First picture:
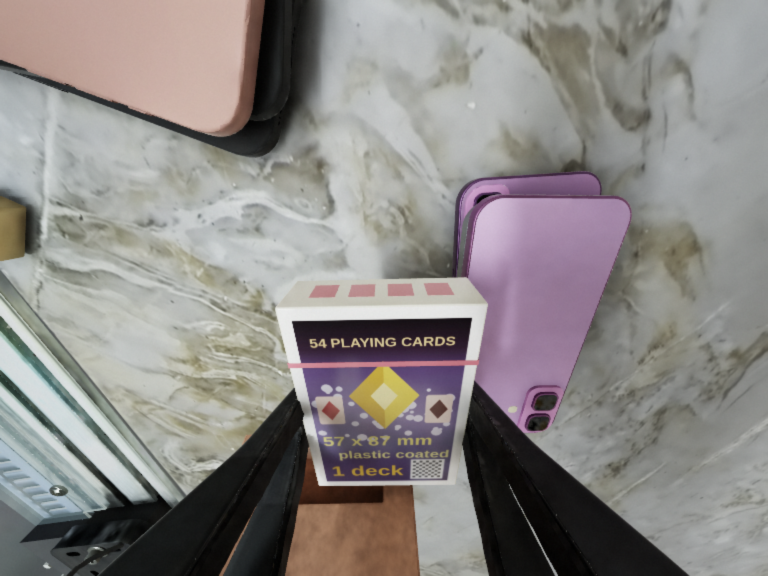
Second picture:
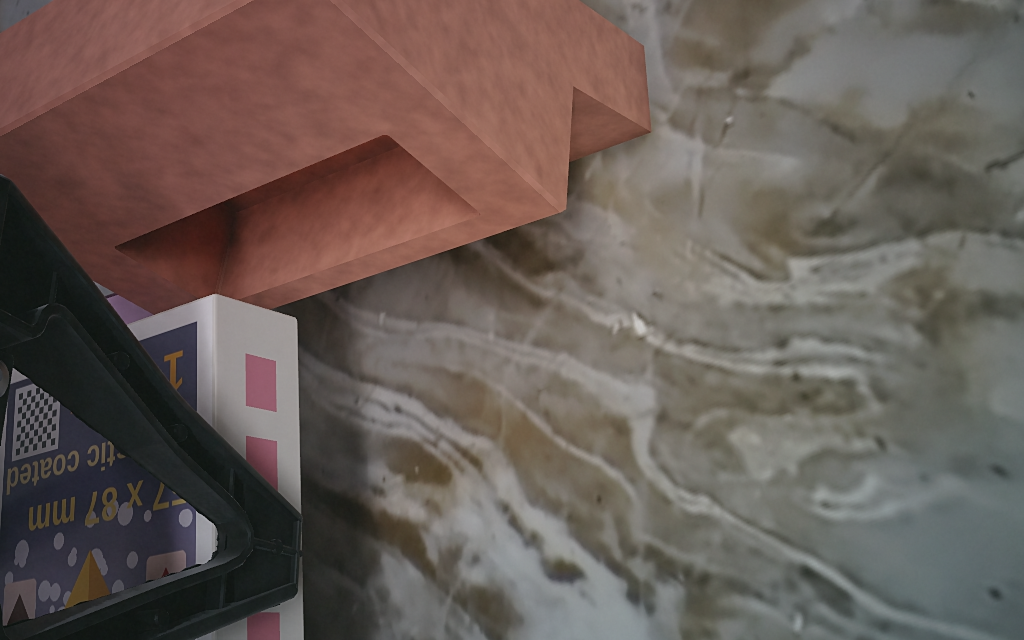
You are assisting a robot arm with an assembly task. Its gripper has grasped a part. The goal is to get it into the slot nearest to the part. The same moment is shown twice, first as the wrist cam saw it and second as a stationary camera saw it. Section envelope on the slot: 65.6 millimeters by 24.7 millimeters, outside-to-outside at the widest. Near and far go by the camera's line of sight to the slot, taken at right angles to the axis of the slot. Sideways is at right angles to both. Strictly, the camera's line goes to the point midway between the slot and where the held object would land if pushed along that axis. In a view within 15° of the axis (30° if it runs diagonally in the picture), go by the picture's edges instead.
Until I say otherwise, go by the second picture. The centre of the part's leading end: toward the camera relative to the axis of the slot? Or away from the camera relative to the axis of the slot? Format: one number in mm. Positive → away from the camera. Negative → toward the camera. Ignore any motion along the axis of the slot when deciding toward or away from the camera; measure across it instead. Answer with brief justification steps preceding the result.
The second picture: leading end at [142, 343], slot at [289, 231]
The first picture: leading end at [386, 462], slot at [318, 472]
Let g be the gap along the axis, d the offset away from the second picture's camera, and s the offset to the right in the second picture
s ≈ -20.6 mm
In the second picture it looks 25.7 mm out along the axis: 0.85 g + 0.53 d + 0.03 s = 25.7
In the first picture it looks 24.9 mm across the axis (right is positive): 0.99 d + 0.14 s = 24.9
Solving: g = 13.5 mm, d = 28.1 mm
Answer: 28.1

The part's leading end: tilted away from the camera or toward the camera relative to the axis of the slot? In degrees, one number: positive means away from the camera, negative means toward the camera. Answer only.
-8

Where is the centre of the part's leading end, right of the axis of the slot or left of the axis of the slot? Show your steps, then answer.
Leading end at [142, 343], slot at [289, 231]
Gap along the axis ≈ 13.5 mm
Pushed straight in, it lands at [158, 281]
Its miss has a component of 116.5 px left
Scale that way ≈ 5.66 px/mm
Offset = 116.5 / 5.66 = 20.6 mm
Answer: left

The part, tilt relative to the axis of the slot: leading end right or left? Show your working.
Leading end at [142, 343]
30 mm back along its center line: [138, 506]
If it were straight, that would be at [102, 497]
The difference has a component of 36.2 px right
At about 5.99 px/mm, that's 36.2 / 5.99 = 6.0 mm
Its back end leans asin(6.0 / 30) = 12° that way, so its leading end points left
Answer: left
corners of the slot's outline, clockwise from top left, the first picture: [263, 446], [382, 443], [383, 502], [244, 505]
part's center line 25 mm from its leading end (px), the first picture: [385, 427]
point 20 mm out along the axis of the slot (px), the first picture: [310, 459]
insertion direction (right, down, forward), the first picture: [0.02, 0.77, 0.64]
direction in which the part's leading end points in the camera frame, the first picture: [0.02, 0.91, 0.42]
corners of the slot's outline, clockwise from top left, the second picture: [112, 247], [386, 133], [482, 214], [214, 307]
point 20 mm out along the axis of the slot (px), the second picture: [269, 332]
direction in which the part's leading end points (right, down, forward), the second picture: [-0.08, -0.95, 0.30]
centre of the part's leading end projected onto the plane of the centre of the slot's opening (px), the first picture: [387, 470]
